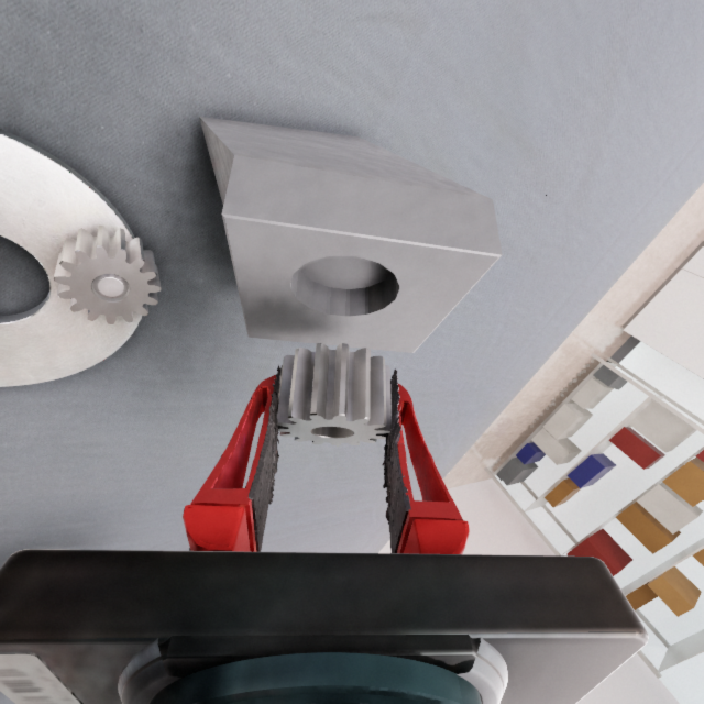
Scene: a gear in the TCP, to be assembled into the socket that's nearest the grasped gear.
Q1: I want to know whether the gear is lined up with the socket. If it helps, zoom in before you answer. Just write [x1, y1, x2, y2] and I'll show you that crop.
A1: [220, 230, 480, 490]
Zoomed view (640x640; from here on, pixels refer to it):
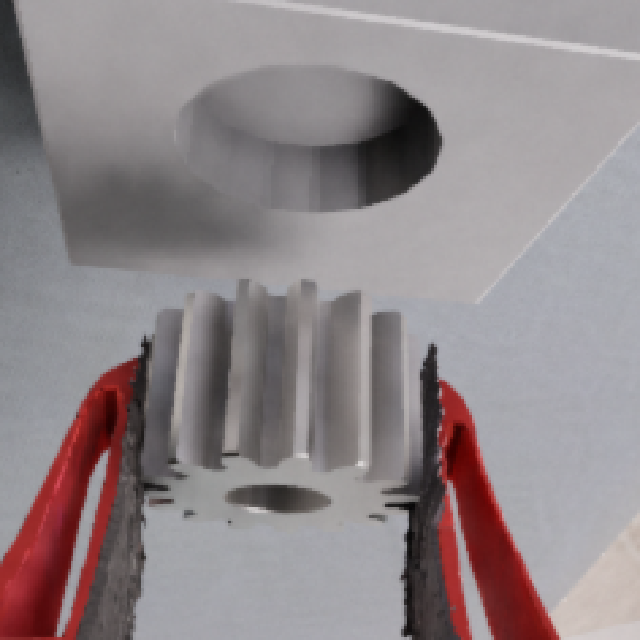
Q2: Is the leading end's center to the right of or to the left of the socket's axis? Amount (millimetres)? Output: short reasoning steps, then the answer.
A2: Leading end at (285, 342), socket at (308, 148)
Gap along the axis ≈ 34.7 mm
Pushed straight in, it lands at (294, 155)
Its miss has a component of 13.3 px to the left
Scale that way ≈ 5.75 px/mm
Offset = 13.3 / 5.75 = 2.3 mm
=> 2.3 mm left
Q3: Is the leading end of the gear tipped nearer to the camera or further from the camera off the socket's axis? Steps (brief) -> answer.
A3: If it were straight, the gear would be seen about 70° from end-on
It's seen about 65° from end-on
Its back end leans 70 - 65 = 5° nearer to the camera, so its leading end points further from the camera
=> Further
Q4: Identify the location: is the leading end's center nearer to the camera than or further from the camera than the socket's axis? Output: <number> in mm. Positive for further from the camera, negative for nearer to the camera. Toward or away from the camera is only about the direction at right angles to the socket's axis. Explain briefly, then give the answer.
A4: Leading end at (285, 342), socket at (308, 148)
Gap along the axis ≈ 34.7 mm
Pushed straight in, it lands at (294, 155)
Its miss has a component of 7.9 px further from the camera
Scale that way ≈ 3.12 px/mm
Offset = 7.9 / 3.12 = 2.5 mm
=> 2.5
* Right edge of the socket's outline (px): (440, 155)
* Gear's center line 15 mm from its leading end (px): (281, 431)
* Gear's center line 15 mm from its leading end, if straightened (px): (281, 434)
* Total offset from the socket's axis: 3.4 mm
